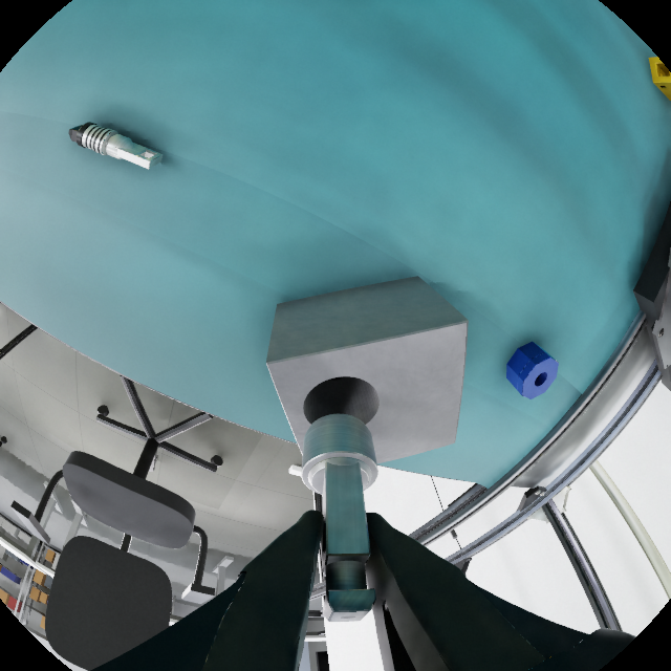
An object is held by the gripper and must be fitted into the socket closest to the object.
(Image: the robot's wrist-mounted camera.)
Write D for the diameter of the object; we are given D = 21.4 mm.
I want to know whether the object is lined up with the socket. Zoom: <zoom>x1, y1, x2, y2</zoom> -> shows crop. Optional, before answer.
<zoom>150, 280, 500, 630</zoom>
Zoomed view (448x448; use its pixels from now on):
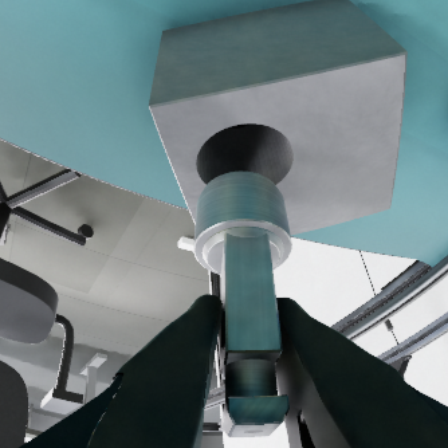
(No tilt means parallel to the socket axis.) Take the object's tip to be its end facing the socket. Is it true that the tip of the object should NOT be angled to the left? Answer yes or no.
no
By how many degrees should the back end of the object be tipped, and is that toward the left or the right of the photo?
4°, toward the right.
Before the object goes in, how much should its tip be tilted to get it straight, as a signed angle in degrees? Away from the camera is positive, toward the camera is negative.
-4°
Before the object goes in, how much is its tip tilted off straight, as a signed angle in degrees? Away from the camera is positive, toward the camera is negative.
+4°
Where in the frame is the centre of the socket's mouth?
(245, 163)
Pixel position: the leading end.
(240, 199)
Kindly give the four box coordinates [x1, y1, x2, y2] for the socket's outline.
[196, 123, 293, 196]
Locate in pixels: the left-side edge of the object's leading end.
(199, 204)
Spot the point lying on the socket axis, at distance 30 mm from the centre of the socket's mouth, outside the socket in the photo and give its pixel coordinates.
(262, 253)
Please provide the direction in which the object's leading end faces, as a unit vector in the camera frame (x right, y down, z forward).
[-0.03, -0.42, 0.91]
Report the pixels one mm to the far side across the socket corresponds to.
2.6
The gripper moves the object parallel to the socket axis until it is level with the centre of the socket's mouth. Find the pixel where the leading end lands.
(235, 165)
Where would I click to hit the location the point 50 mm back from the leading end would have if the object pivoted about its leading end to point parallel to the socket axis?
(272, 401)
